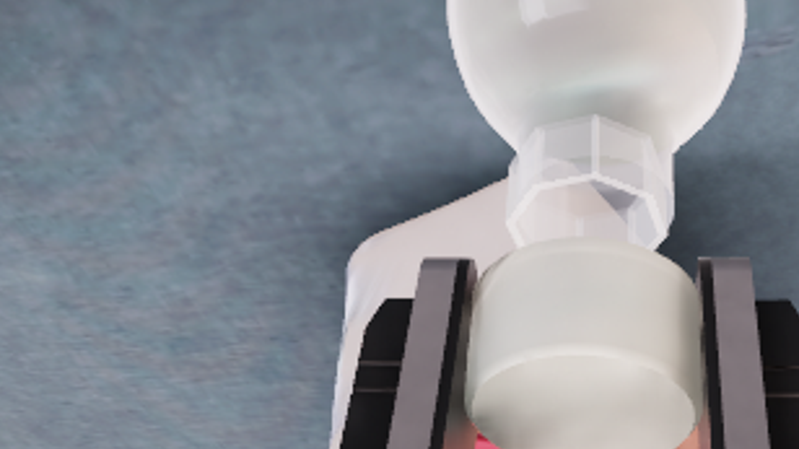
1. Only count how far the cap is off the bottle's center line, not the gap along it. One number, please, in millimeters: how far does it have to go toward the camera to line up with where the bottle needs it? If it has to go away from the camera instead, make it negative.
-12.3 mm
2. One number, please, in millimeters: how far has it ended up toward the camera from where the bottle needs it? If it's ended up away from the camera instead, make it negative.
+12.3 mm
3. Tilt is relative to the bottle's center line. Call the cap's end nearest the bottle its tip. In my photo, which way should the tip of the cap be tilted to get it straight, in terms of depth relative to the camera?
Away from the camera
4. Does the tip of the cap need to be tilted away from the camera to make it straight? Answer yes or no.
yes
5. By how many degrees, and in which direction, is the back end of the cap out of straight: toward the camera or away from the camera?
2°, away from the camera
